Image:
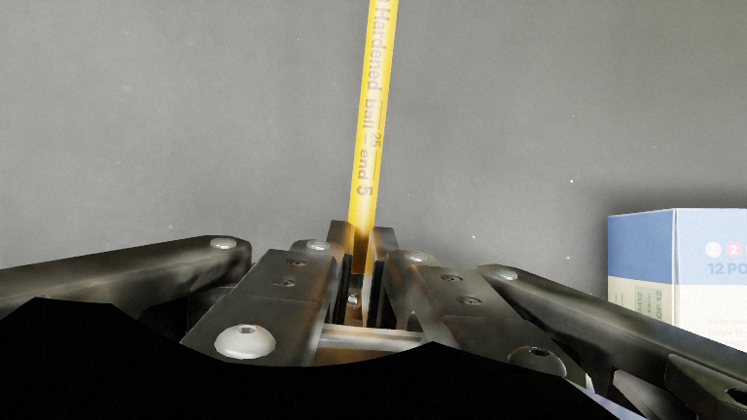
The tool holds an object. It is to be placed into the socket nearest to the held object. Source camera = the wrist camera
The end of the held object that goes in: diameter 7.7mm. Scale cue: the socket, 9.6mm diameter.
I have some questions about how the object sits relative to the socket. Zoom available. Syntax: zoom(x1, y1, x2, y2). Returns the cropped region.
zoom(290, 220, 430, 360)
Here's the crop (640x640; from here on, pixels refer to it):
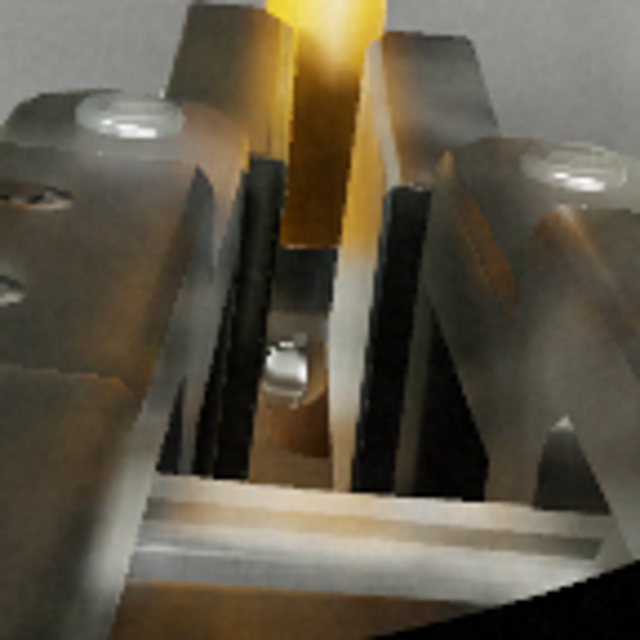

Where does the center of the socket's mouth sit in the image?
(337, 417)

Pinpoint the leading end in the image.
(285, 396)

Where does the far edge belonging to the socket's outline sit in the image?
(333, 377)

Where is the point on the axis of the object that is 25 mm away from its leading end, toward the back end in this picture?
(322, 25)

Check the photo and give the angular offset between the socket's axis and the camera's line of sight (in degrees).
57°

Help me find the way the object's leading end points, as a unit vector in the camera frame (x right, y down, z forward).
[-0.10, 0.98, 0.16]

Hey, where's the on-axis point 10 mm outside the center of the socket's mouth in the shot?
(326, 284)

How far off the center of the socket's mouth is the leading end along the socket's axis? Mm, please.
2 mm

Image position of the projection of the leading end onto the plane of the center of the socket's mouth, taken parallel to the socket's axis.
(287, 416)

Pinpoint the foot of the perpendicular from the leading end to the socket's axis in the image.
(336, 397)

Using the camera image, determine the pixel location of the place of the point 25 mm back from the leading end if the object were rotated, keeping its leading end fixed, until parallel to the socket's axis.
(253, 50)

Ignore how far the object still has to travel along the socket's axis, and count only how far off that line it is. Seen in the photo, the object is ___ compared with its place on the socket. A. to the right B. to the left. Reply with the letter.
B

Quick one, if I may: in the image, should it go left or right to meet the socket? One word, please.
right

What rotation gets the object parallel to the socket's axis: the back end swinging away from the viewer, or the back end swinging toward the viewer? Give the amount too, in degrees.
toward, 12°

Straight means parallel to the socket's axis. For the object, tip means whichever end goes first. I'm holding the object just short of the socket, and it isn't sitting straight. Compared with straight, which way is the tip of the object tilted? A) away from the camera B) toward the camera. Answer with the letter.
B

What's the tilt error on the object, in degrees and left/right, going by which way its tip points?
10° left

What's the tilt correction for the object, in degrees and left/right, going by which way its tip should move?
10° right
